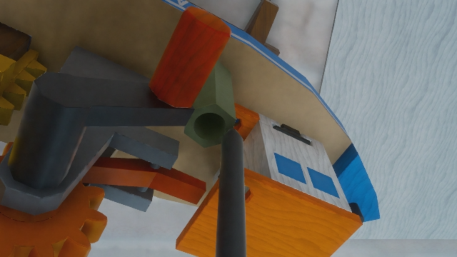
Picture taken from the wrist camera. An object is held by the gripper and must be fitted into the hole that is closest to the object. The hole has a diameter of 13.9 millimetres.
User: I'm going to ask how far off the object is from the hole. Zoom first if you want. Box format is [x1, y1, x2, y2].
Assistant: [150, 80, 290, 220]
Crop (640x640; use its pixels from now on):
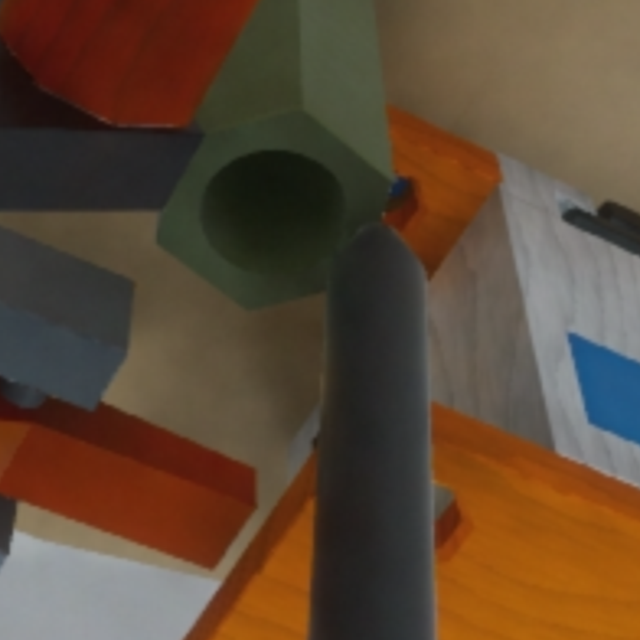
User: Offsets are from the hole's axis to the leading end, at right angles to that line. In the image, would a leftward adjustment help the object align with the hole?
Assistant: Yes
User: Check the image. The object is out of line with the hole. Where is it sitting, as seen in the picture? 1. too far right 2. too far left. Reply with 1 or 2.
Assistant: 1
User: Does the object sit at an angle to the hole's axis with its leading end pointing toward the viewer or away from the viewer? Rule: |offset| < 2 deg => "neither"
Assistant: neither
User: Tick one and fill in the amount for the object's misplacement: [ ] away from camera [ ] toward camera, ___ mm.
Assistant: Away from camera, 2.4 mm
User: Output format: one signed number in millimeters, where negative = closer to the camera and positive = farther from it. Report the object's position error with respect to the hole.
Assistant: 2.4
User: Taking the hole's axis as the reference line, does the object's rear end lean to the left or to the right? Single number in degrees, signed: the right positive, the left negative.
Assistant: -3
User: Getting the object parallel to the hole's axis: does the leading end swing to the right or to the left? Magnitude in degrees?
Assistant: 3 deg left
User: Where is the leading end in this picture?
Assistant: [377, 239]
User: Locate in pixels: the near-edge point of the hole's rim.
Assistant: [269, 149]
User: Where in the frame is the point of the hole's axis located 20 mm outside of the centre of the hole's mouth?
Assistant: [275, 341]
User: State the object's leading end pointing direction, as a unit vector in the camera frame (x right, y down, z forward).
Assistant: [0.02, -0.53, 0.85]
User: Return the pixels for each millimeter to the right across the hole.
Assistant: 10.7
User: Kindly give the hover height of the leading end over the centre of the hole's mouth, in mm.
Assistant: 1.7
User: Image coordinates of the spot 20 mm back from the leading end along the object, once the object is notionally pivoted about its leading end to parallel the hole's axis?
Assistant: [390, 369]
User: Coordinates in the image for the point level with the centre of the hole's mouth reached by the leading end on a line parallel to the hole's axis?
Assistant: [376, 229]
